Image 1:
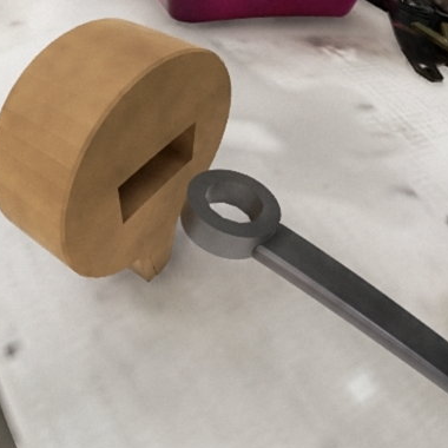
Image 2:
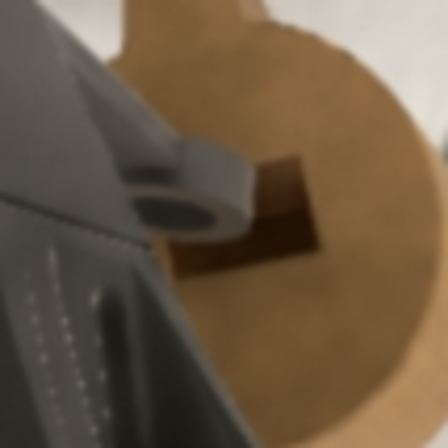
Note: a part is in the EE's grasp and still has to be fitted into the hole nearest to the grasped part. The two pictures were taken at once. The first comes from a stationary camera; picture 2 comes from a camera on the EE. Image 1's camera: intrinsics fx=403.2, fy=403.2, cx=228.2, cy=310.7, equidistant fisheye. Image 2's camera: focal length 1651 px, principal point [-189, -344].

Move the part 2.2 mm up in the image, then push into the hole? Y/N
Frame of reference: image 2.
No. Tilt the part's tail end 2° down in the image, pivoting on its leading end. Twist it 13° counterclockwise, as seen from its tail end. Then make that move, and guide it straight in.
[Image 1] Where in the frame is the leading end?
[191, 187]
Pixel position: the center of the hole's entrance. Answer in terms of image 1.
[159, 171]
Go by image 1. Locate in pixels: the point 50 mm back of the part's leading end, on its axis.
[415, 335]
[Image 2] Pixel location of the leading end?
[200, 216]
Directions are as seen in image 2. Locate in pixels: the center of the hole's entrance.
[214, 223]
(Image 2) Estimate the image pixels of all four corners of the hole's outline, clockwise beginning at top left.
[116, 197], [299, 154], [320, 250], [130, 291]
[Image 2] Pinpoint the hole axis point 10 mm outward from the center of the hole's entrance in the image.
[183, 195]
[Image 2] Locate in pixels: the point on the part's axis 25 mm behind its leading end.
[105, 131]
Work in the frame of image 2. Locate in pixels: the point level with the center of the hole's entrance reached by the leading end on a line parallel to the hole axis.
[227, 239]
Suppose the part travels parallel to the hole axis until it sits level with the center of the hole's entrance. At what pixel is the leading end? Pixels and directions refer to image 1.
[155, 166]
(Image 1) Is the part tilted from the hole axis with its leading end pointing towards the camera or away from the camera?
Towards
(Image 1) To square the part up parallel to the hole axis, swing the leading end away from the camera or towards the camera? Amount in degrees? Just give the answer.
Away, 3°
